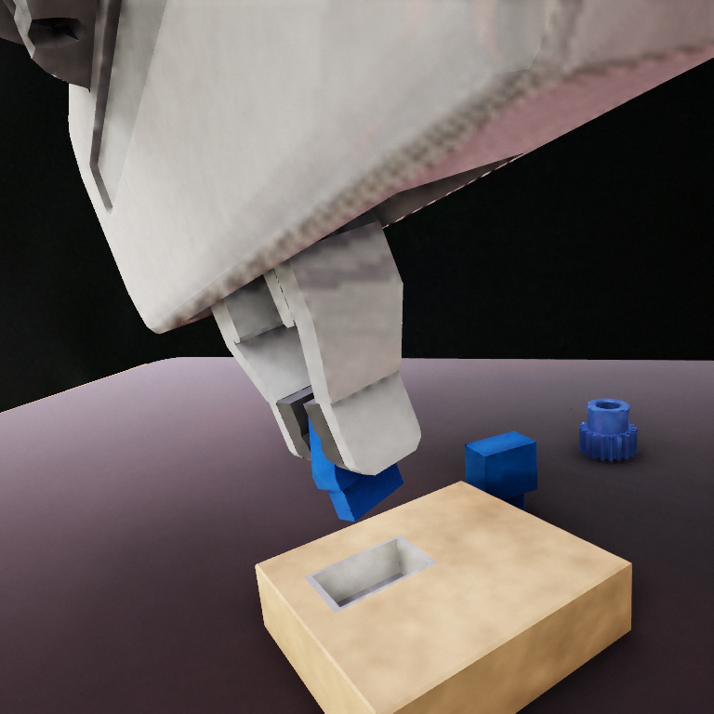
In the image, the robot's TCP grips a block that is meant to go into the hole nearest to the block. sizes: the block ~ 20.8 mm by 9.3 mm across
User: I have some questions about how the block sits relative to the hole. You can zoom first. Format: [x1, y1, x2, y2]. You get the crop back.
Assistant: [260, 420, 480, 640]
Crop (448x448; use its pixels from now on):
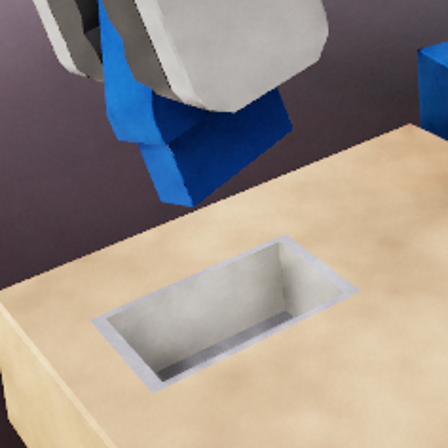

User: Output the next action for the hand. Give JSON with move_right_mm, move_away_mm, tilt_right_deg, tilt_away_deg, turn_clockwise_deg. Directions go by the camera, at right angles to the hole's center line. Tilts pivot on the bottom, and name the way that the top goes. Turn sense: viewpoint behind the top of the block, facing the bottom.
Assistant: {"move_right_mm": -2.1, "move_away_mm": -1.9, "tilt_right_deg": 15, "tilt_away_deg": -5, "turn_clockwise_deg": 12}

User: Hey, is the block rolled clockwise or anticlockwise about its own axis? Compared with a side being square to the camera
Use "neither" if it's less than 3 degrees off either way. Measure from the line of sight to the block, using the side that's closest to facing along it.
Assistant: anticlockwise

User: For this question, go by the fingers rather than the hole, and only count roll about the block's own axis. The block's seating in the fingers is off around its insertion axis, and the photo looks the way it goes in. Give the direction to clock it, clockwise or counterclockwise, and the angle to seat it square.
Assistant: clockwise, 12.4°

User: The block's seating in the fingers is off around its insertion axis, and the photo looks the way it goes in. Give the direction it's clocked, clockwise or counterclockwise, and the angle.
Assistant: counterclockwise, 12.4°
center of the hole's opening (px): [226, 305]
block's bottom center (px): [229, 164]
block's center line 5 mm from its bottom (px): [214, 126]
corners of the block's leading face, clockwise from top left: [159, 202], [260, 125], [295, 127], [194, 207]
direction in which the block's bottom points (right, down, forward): [0.36, 0.92, 0.13]
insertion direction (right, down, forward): [0.10, 0.97, 0.22]
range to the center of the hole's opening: 14.7 cm
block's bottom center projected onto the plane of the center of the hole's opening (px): [242, 294]
